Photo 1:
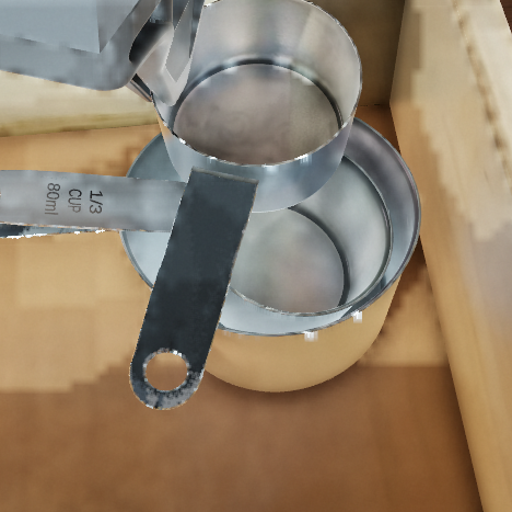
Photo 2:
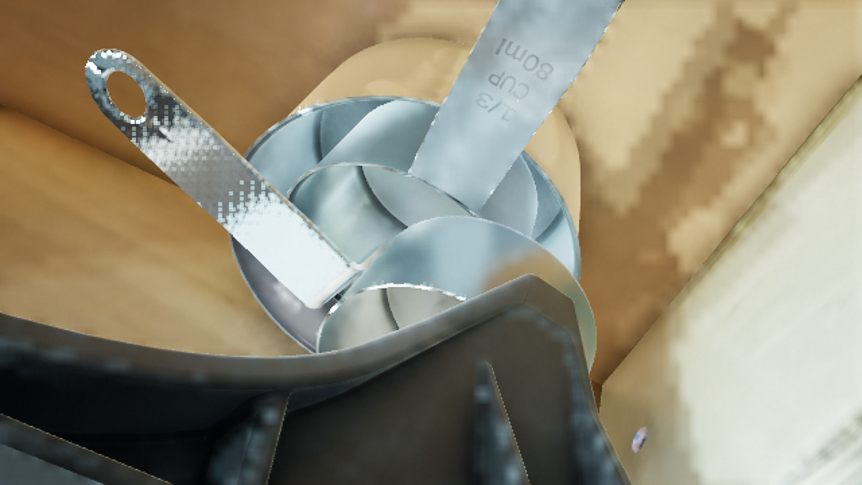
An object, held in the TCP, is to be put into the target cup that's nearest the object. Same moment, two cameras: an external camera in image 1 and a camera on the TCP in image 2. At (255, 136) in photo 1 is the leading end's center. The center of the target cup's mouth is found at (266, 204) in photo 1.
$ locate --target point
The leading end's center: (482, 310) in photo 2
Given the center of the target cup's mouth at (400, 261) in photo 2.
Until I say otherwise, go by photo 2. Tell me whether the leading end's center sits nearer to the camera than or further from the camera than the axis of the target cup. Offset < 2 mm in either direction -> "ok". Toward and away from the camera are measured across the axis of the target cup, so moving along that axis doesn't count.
ok
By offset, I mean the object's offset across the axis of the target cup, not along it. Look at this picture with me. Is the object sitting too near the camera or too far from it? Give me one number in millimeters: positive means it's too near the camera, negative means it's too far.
-1 mm
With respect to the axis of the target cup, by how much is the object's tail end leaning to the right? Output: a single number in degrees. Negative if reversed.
-7.9
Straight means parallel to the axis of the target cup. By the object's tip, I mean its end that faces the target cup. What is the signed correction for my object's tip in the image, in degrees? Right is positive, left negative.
-7.9°
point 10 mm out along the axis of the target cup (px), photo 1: (266, 183)
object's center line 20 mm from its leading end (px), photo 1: (258, 96)
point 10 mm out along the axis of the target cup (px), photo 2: (388, 288)
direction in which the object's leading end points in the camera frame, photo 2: [0.38, -0.55, 0.74]
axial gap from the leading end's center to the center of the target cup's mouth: 5 mm
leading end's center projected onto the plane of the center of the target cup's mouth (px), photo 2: (486, 297)
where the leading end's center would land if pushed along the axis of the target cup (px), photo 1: (256, 146)
